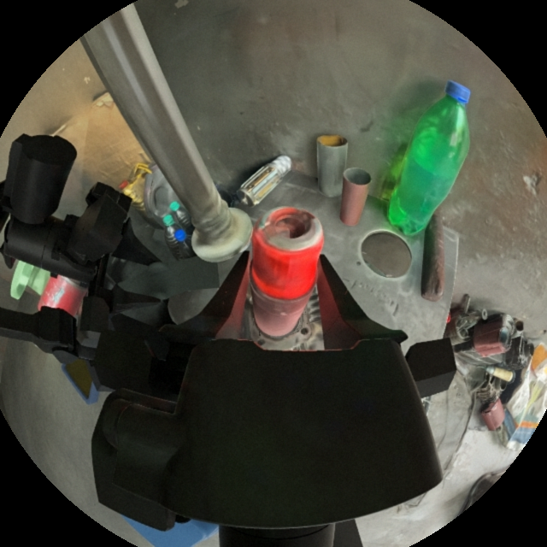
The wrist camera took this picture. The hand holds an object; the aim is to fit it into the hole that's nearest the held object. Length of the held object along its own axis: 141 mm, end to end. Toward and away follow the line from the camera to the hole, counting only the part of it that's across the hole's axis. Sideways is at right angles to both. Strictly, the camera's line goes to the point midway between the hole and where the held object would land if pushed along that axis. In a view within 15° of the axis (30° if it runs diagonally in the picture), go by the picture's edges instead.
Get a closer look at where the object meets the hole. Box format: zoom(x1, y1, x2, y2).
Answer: zoom(160, 180, 330, 350)
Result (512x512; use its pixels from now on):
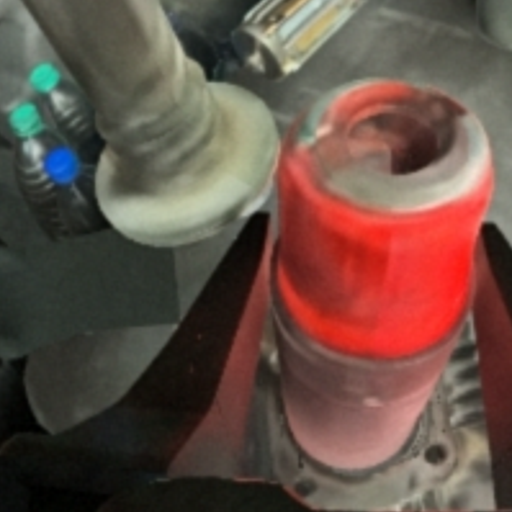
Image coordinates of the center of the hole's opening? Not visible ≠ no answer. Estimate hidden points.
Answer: (356, 413)
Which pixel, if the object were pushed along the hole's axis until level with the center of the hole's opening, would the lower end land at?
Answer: (355, 414)
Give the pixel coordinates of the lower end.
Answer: (351, 406)
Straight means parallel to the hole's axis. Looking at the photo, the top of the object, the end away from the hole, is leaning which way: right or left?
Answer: right
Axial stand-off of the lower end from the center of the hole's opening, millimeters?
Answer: Can't tell exactly at this size: roughly 0 to 18 mm. A closer look would help.
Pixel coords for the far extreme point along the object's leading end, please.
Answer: (320, 354)
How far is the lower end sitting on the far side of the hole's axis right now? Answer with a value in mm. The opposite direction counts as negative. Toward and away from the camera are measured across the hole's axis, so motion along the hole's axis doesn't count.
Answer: -0.3
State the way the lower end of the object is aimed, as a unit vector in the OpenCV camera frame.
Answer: [-0.04, 0.50, 0.87]
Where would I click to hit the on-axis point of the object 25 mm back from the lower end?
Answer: (355, 382)
